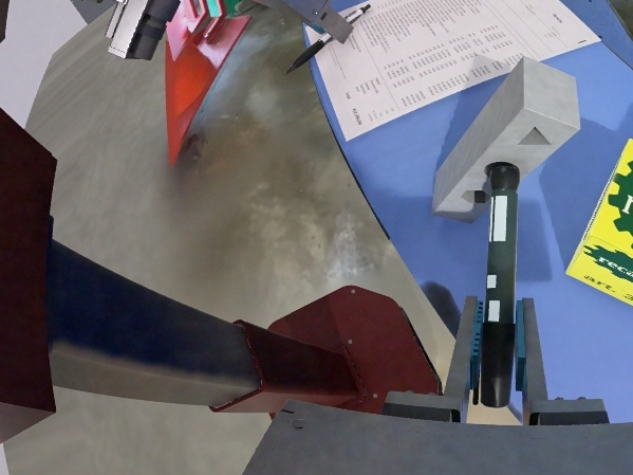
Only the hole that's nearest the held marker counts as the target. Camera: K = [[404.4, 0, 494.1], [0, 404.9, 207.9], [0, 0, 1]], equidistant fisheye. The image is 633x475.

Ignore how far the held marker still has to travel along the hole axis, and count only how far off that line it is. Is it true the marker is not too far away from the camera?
Yes
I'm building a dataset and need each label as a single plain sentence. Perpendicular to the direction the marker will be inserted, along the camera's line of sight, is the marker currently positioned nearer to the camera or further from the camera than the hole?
It is positioned nearer to the camera.
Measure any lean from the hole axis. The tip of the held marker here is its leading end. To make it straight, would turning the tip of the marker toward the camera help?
No
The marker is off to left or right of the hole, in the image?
Right
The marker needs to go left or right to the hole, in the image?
Left
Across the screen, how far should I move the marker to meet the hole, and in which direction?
2.1 mm to the left
